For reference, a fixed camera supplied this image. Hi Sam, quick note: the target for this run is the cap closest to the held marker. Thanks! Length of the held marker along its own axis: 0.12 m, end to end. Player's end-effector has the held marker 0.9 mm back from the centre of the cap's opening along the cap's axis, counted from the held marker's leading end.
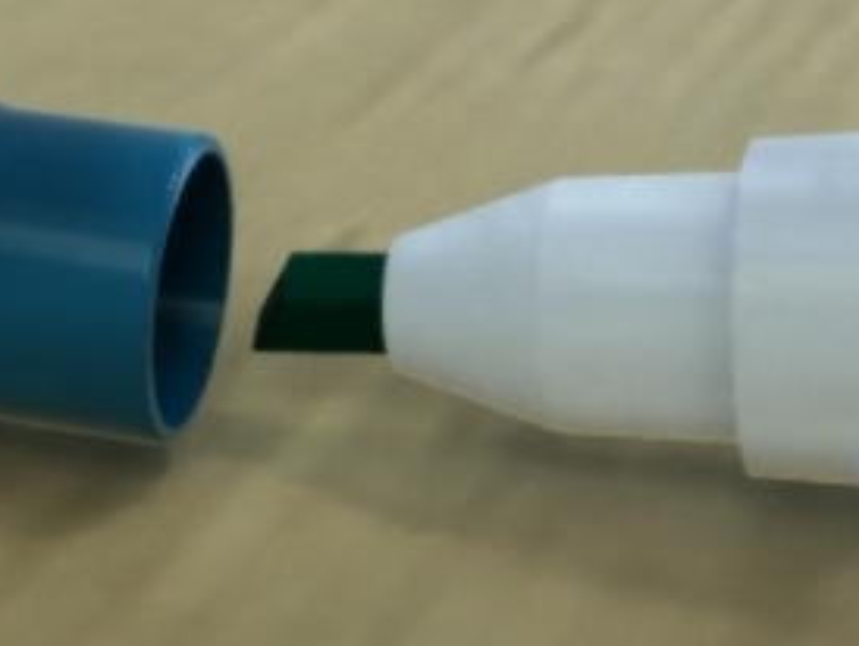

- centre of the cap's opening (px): (192, 290)
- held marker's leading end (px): (249, 312)
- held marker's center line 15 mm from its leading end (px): (554, 316)
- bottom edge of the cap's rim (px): (172, 429)
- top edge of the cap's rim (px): (212, 151)
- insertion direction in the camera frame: [-0.96, -0.13, 0.23]
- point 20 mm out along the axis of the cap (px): (619, 351)
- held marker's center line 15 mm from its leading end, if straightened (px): (553, 356)
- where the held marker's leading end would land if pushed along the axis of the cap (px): (230, 310)

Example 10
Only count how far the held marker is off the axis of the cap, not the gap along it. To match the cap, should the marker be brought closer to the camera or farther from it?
Closer

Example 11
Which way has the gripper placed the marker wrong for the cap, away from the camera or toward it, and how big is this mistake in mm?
Away from the camera, 8.0 mm.

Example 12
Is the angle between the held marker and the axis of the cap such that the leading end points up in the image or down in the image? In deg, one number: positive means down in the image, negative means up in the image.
7

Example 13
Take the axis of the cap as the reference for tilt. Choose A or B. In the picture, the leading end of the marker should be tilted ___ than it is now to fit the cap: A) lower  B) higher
B

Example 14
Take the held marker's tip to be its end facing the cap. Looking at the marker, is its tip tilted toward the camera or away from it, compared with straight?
away

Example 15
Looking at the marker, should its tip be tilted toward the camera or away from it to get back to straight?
toward
